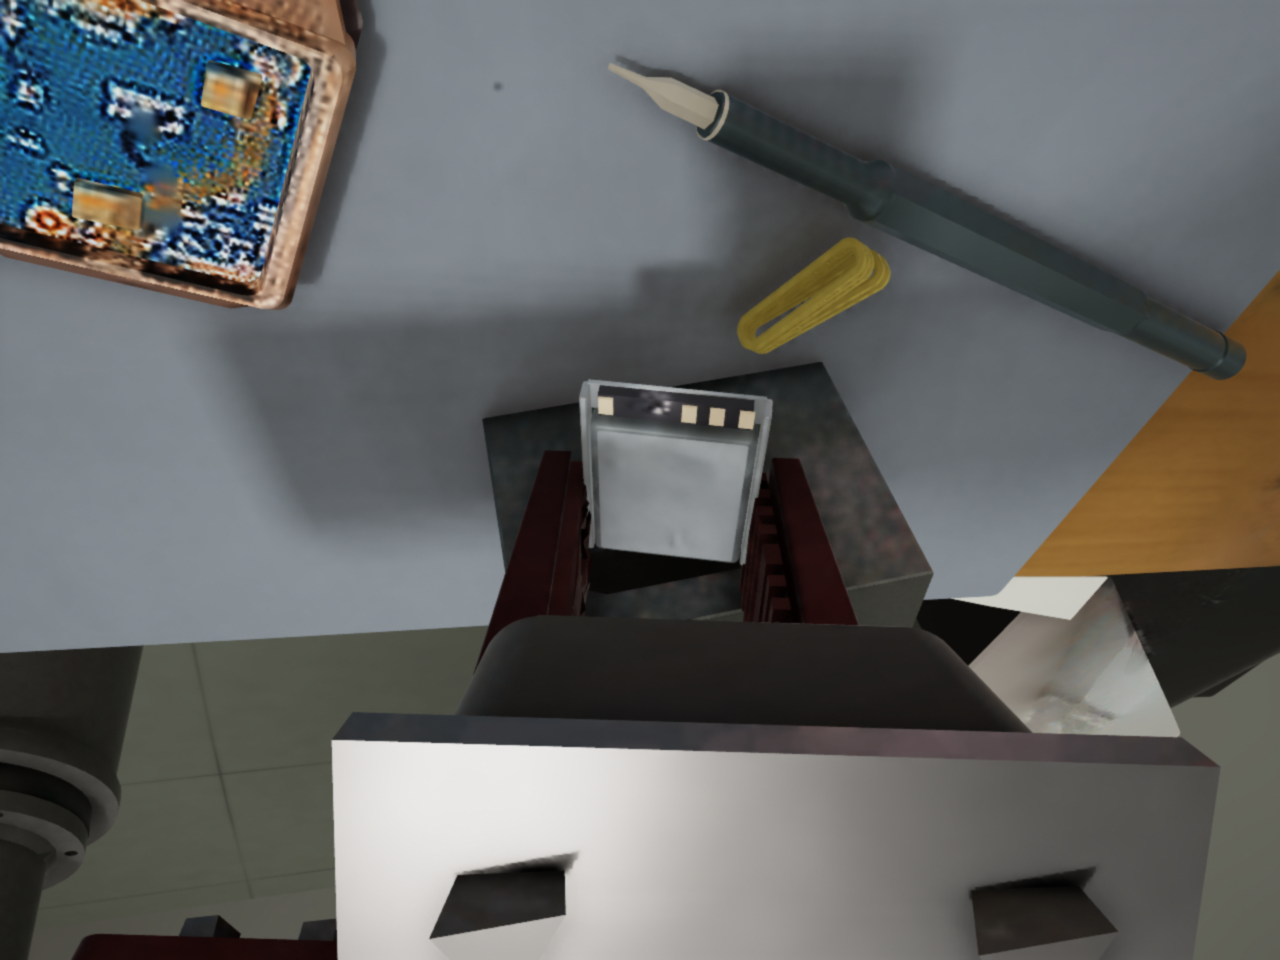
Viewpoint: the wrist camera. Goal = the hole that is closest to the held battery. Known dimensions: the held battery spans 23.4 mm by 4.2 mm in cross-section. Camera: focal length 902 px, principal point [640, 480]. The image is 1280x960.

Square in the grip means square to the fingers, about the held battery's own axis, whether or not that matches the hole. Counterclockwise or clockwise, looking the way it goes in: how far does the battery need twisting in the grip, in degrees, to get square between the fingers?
counterclockwise, 6 degrees

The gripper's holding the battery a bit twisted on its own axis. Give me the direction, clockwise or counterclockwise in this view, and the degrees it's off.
Clockwise, 6°

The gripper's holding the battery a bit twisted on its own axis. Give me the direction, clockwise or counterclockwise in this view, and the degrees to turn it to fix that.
Counterclockwise, 6°

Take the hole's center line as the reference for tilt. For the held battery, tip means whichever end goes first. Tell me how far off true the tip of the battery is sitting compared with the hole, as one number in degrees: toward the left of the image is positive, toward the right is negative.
2°

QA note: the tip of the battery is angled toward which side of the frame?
Left

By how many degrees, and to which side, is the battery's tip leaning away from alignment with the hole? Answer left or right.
2 degrees, left

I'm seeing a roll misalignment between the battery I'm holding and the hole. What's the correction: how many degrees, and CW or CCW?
20° CCW

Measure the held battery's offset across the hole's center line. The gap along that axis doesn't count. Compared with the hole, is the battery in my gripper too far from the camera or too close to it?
It's too close to the camera.

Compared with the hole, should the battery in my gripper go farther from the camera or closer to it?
It should go farther from the camera.

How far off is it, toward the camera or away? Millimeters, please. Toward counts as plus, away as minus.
+3.8 mm
